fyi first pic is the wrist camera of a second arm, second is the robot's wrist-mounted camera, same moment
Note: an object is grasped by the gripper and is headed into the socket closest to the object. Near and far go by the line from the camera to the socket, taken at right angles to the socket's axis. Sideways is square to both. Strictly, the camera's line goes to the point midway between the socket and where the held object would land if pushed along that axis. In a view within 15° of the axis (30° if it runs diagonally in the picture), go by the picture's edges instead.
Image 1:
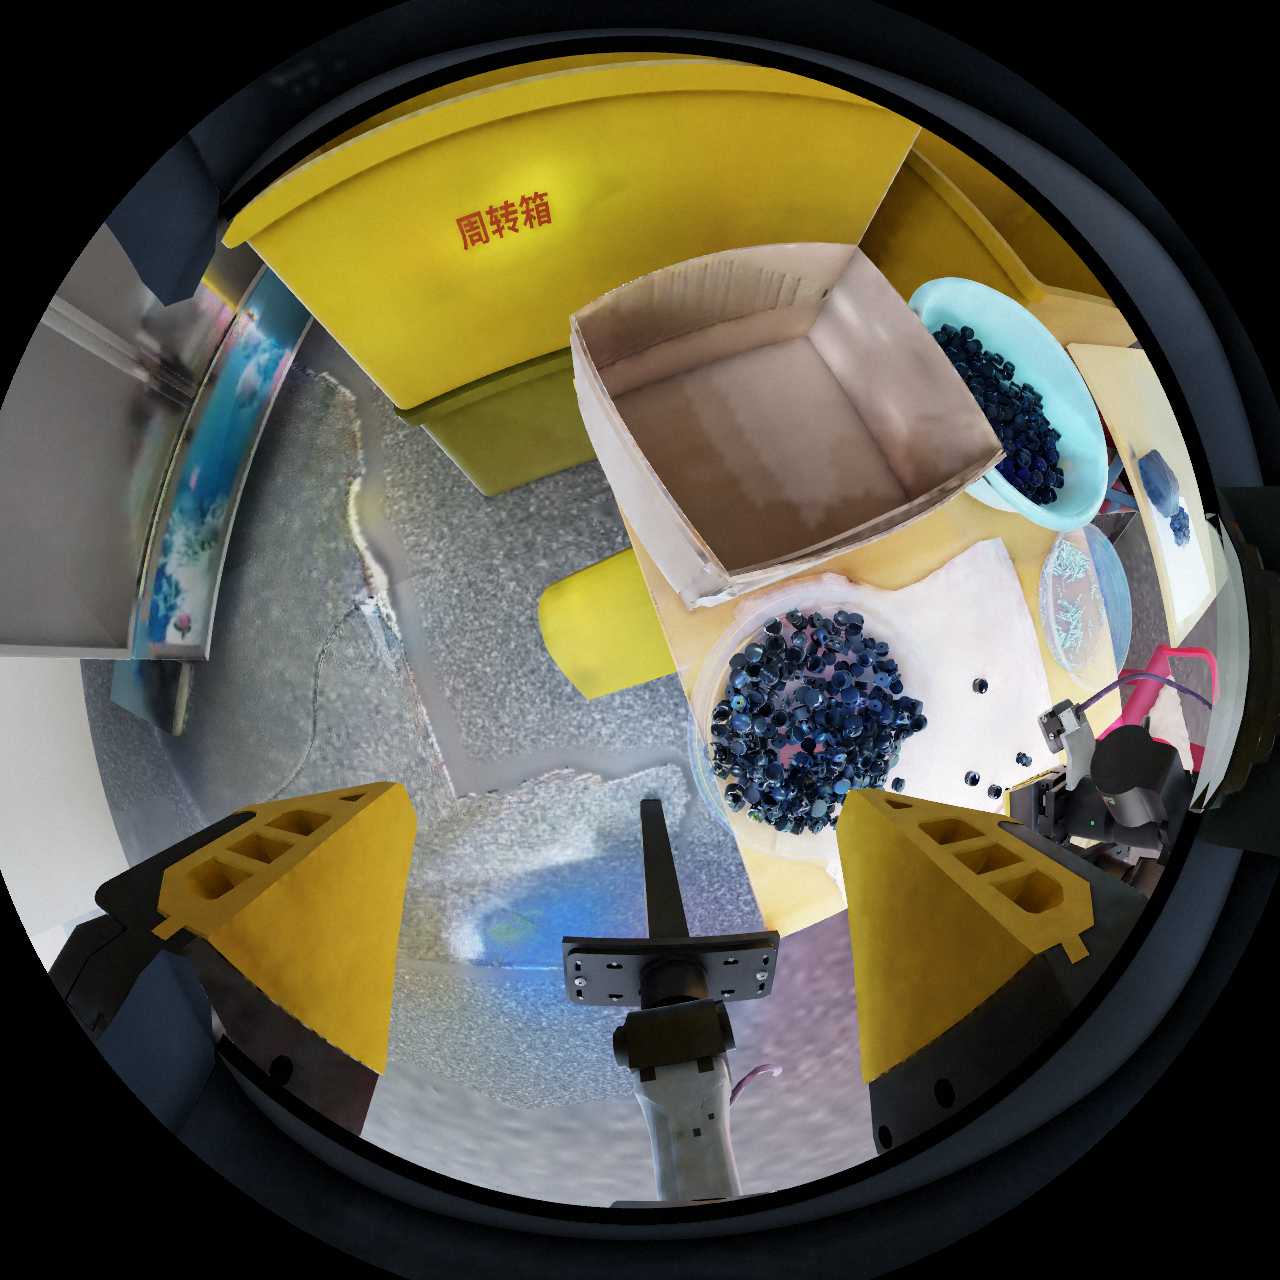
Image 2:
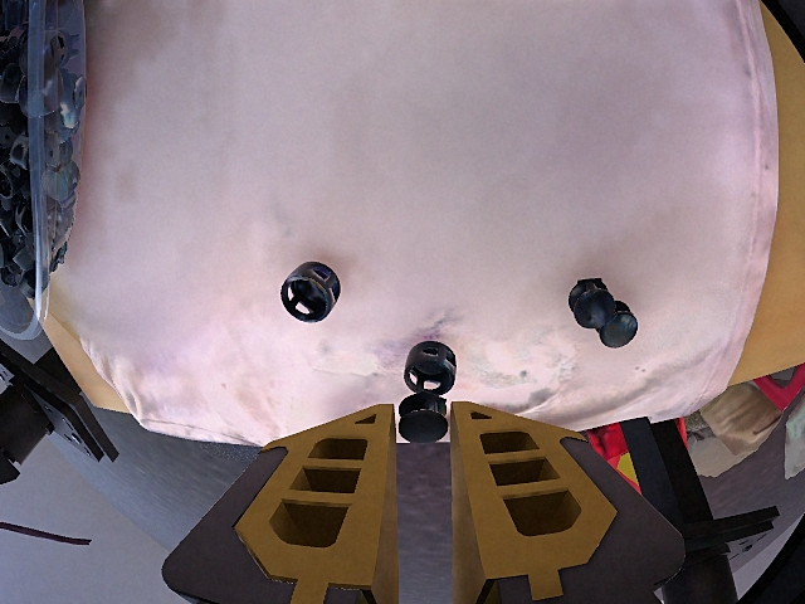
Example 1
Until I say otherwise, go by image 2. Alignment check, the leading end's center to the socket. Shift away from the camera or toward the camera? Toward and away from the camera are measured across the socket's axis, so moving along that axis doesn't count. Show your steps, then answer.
Image 2: leading end at (422, 408), socket at (429, 380)
Image 1: leading end at (1006, 793), socket at (997, 792)
Let g be the gap along the axis, d the offset away from image 2's camera, and s the offset to the right in image 2
s ≈ -0.7 mm
In image 2 it looks 8.2 mm out along the axis: 0.69 g + 0.73 d = 8.2
In image 1 it looks -2.7 mm across the axis (down is positive): 0.91 d - 0.42 s = -2.7
Solving: g = 15.4 mm, d = -3.3 mm
So: Away
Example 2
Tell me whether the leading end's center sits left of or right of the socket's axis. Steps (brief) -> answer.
Leading end at (422, 408), socket at (429, 380)
Gap along the axis ≈ 15.3 mm
Pushed straight in, it lands at (428, 372)
Its miss has a component of 2.1 px left
Scale that way ≈ 3.24 px/mm
Offset = 2.1 / 3.24 = 0.6 mm
So: Left
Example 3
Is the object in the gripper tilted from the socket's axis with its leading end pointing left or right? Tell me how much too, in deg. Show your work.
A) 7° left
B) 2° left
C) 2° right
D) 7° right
Leading end at (422, 408)
10 mm back along its center line: (423, 437)
If it were straight, that would be at (418, 437)
The difference has a component of 5.2 px right
At about 3.94 px/mm, that's 5.2 / 3.94 = 1.3 mm
Its tail end leans asin(1.3 / 10) = 7° that way, so its leading end points left
So: A
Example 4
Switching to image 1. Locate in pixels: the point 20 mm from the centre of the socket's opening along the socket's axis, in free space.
(1009, 797)
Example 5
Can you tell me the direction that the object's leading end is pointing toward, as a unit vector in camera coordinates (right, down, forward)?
[-0.15, 0.06, 0.99]
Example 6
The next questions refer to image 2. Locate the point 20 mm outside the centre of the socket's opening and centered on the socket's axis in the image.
(422, 429)
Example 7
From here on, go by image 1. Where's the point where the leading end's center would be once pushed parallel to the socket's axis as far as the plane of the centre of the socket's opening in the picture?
(997, 790)
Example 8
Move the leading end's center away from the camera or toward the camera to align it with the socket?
Away
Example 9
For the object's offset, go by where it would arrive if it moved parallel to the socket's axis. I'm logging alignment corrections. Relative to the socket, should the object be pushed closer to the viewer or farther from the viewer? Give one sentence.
It should be pushed farther from the viewer.
